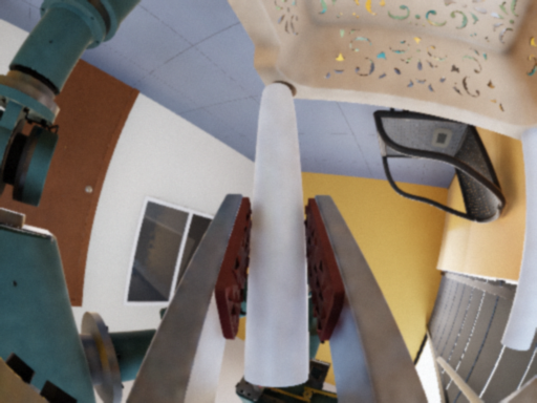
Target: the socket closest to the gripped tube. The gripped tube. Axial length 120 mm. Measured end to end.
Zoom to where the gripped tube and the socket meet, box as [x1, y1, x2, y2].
[180, 40, 370, 230]
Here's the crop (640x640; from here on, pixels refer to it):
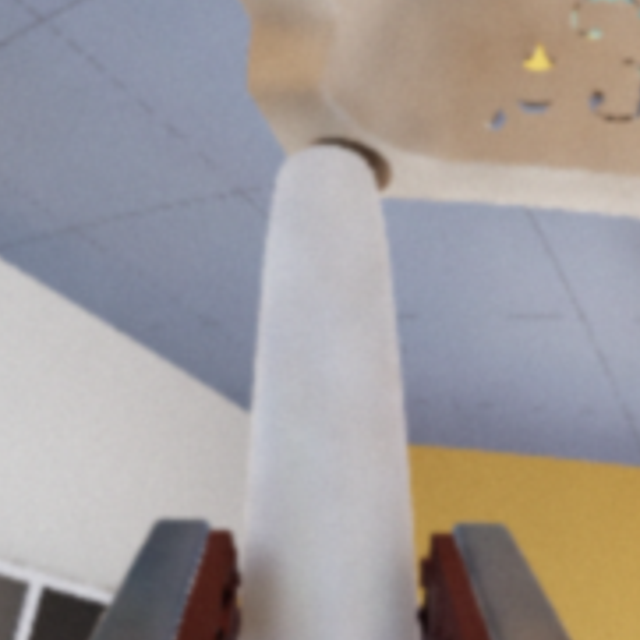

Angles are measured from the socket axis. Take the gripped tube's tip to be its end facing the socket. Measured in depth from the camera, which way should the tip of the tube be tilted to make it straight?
Toward the camera

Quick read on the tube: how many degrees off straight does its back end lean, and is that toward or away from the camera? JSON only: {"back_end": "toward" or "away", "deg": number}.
{"back_end": "toward", "deg": 24}

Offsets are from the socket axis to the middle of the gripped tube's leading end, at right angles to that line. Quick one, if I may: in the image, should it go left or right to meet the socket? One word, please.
right

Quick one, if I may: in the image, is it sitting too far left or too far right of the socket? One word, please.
left

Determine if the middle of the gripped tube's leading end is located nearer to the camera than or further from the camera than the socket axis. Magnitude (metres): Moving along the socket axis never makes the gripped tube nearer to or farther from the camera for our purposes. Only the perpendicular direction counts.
Nearer, 0.0103 m

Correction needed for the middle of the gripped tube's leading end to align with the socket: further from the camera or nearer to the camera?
Further
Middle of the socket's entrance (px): (345, 167)
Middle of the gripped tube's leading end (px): (325, 184)
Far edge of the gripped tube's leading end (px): (318, 222)
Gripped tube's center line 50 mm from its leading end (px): (327, 441)
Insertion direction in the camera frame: [0.26, -0.96, 0.13]
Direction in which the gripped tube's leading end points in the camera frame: [0.02, -0.87, 0.49]
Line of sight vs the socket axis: 55°
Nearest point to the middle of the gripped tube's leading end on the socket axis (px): (329, 220)
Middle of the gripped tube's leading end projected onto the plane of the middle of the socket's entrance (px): (343, 129)
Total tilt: 26°
